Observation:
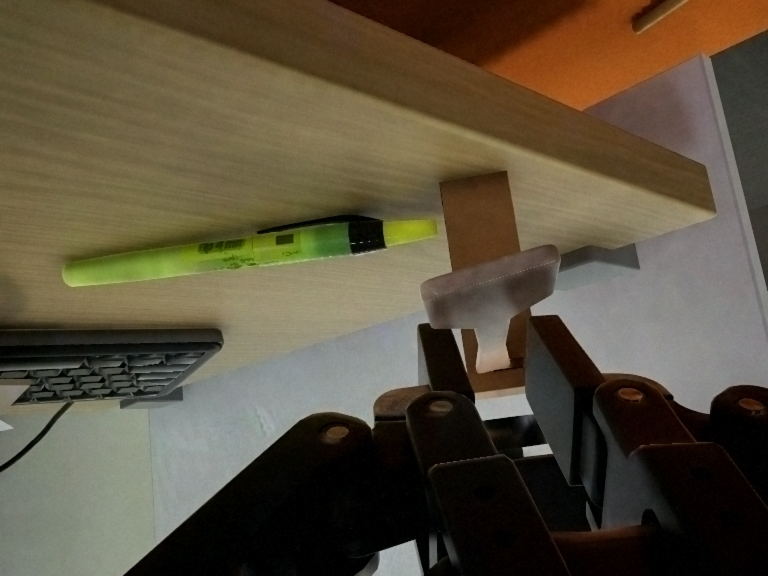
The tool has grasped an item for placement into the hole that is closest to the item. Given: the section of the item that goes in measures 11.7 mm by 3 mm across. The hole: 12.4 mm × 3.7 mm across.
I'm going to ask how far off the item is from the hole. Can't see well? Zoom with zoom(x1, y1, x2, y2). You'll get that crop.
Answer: zoom(430, 320, 540, 430)
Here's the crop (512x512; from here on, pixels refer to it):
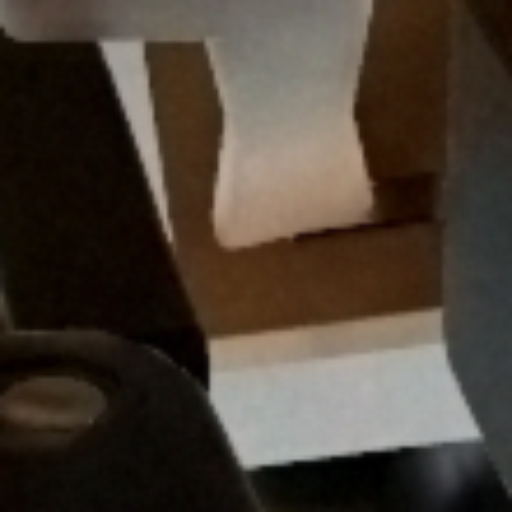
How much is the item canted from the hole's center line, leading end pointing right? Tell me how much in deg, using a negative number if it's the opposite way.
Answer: -1
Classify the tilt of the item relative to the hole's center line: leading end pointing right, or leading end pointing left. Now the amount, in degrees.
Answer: 1° left
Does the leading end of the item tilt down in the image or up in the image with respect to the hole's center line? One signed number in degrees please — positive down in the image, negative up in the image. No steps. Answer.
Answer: 0
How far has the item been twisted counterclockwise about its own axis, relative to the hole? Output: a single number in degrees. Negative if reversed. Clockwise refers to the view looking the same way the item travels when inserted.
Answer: 8
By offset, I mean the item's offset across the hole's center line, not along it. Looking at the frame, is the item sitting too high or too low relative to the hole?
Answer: Too low
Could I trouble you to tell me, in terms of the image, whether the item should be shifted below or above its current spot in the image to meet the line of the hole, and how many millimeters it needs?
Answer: Above, 1 mm
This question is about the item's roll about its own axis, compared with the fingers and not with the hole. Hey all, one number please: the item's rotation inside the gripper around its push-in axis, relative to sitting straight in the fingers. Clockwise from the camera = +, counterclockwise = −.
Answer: -11°
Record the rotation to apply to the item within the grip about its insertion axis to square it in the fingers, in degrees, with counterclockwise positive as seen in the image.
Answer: -11°
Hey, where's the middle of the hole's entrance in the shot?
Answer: x=362, y=206
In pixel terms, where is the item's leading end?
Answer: x=292, y=213
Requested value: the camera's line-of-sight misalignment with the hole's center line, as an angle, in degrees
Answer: 6
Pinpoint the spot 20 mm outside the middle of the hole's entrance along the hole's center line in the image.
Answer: x=360, y=176
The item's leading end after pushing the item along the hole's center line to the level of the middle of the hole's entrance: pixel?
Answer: x=293, y=217
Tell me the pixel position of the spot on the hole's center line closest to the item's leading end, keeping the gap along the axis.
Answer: x=362, y=202
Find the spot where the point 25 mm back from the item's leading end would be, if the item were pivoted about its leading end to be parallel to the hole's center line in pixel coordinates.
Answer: x=282, y=176
